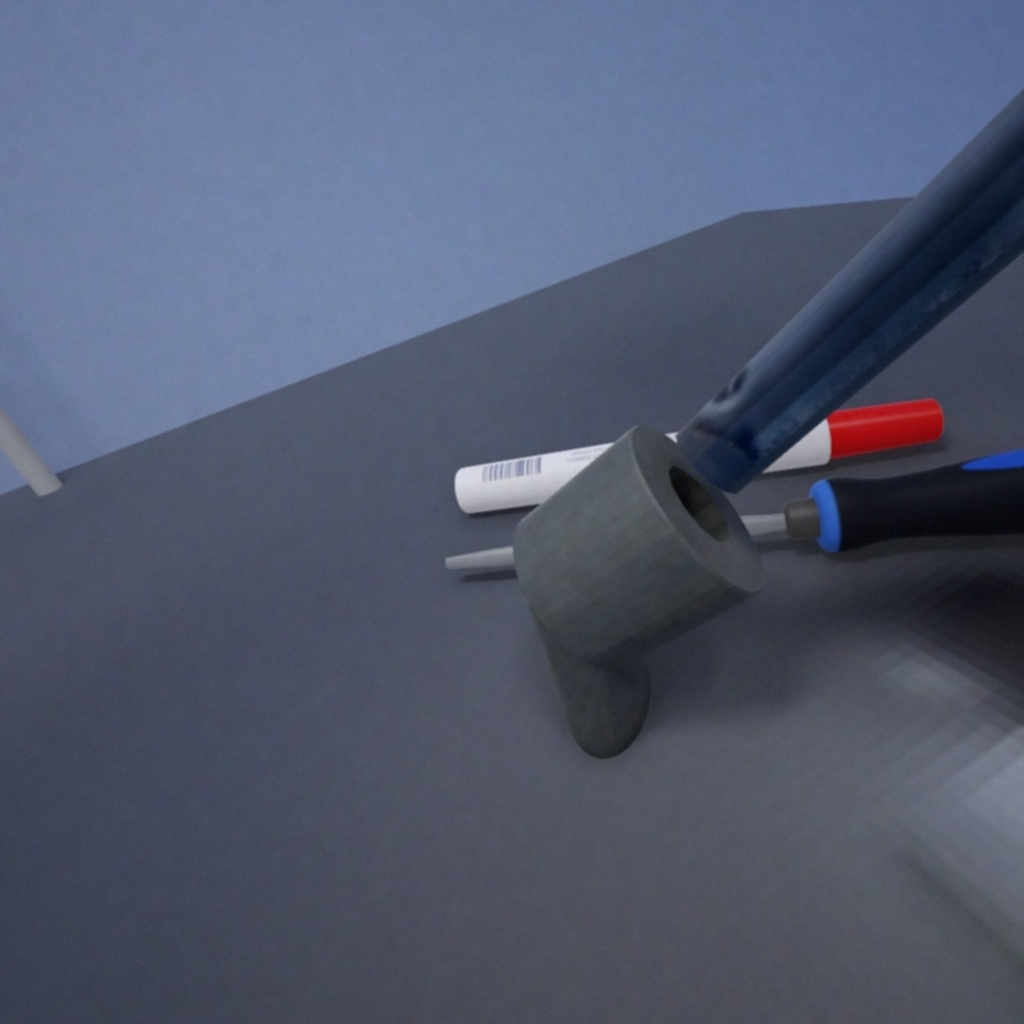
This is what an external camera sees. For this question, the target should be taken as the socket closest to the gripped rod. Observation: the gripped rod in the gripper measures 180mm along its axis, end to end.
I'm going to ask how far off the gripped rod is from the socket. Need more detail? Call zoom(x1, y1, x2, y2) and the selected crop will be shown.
zoom(450, 150, 990, 690)
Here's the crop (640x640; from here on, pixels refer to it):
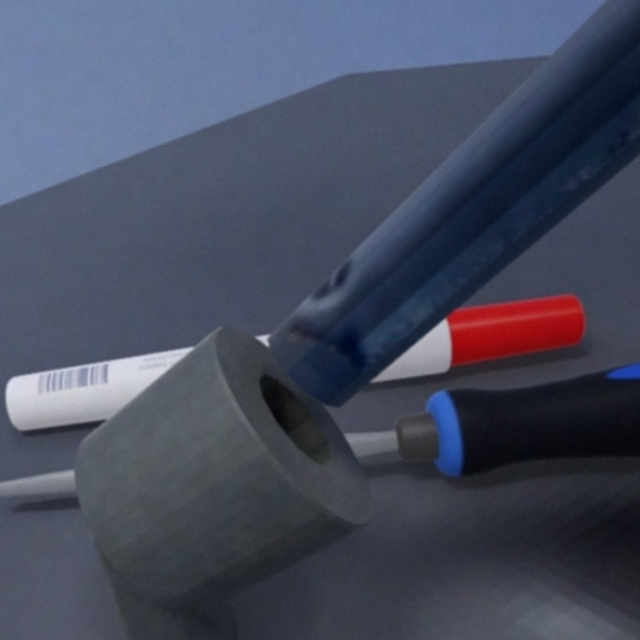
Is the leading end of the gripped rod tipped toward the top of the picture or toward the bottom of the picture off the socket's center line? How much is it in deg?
down, 7 degrees
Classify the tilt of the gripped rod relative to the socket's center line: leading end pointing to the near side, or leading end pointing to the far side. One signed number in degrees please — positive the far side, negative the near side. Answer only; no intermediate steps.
4
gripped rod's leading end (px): (305, 369)
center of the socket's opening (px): (296, 419)
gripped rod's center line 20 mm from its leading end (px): (424, 260)
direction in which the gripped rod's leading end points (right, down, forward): [-0.55, 0.63, 0.55]
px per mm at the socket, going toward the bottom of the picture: 7.1
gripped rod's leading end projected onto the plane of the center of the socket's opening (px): (276, 390)
